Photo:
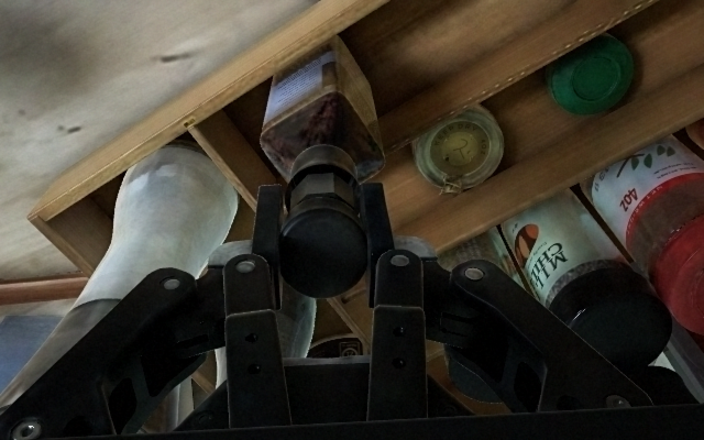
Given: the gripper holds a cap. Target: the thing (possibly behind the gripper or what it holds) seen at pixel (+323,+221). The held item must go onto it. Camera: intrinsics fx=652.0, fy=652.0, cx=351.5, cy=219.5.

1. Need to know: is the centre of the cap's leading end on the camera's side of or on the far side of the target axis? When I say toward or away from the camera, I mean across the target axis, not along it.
Far side

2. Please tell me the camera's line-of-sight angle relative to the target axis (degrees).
30

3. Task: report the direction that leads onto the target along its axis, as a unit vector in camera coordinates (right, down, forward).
[-0.04, -0.50, 0.87]

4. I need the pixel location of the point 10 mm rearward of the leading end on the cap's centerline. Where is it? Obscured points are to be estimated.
(322, 247)

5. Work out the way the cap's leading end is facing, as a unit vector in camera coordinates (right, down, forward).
[-0.06, -0.25, 0.97]

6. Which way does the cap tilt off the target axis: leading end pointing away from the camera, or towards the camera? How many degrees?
16° away

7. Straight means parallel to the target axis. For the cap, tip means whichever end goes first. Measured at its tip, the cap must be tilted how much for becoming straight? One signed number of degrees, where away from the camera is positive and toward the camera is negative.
-16°

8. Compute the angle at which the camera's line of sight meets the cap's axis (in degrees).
16

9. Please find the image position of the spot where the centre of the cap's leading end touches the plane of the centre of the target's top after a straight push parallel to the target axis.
(322, 228)

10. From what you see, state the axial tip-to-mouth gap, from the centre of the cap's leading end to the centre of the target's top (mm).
5.9

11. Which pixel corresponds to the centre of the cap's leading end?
(322, 238)
